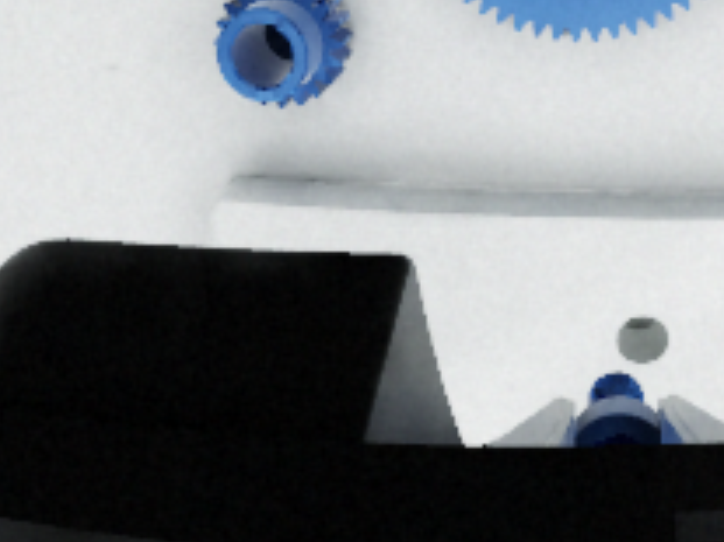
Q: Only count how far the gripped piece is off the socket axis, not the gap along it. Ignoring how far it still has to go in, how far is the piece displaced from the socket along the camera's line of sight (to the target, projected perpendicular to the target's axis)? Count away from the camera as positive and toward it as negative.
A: -3 mm
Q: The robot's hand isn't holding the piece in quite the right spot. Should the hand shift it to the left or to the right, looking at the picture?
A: It should shift it to the right.
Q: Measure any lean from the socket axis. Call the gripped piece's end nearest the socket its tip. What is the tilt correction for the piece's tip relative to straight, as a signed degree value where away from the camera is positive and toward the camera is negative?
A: -11°
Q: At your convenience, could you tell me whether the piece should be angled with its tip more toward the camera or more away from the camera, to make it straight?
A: Toward
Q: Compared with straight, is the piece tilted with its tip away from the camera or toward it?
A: It's tilted with its tip away from the camera.
